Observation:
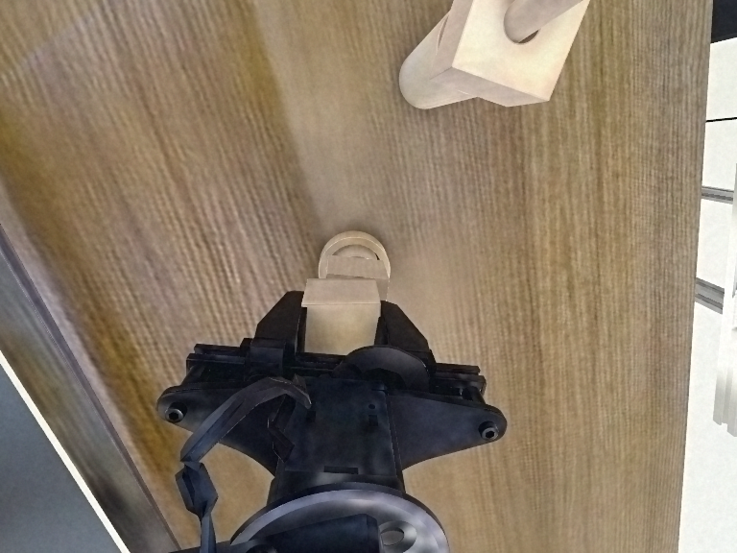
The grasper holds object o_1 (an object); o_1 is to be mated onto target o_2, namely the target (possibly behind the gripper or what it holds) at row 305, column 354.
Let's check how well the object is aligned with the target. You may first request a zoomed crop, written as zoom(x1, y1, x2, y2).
zoom(240, 200, 410, 370)
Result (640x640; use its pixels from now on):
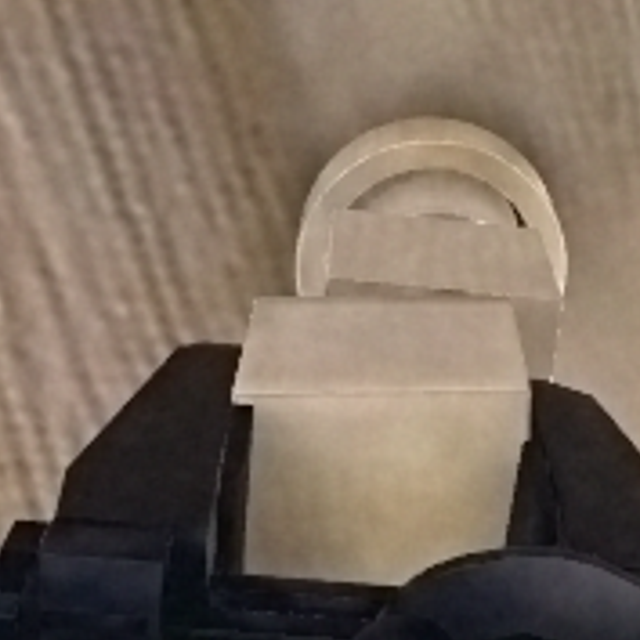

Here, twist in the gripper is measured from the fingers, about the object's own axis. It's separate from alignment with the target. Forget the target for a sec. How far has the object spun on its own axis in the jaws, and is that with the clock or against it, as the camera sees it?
6 degrees against the clock

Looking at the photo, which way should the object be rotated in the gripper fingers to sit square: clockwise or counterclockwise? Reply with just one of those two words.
clockwise

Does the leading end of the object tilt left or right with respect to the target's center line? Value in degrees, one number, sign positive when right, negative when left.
1

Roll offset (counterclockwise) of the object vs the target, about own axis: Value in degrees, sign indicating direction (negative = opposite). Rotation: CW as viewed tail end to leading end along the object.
6

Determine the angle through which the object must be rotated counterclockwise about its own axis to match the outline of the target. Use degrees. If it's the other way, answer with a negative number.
-6

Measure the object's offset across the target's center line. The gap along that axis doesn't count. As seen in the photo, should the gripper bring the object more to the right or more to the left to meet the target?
It should bring it more to the right.

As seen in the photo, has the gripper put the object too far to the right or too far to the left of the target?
It has put it too far to the left.

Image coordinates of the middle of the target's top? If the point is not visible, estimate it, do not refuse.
(432, 397)

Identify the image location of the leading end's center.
(384, 405)

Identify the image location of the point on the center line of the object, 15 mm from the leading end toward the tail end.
(384, 458)

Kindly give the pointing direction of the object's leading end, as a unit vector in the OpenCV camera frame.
[-0.06, -0.33, 0.94]

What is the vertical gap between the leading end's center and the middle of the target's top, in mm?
2.3

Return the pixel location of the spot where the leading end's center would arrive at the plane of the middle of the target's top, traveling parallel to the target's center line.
(384, 397)

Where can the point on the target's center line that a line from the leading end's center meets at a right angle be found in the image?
(433, 405)
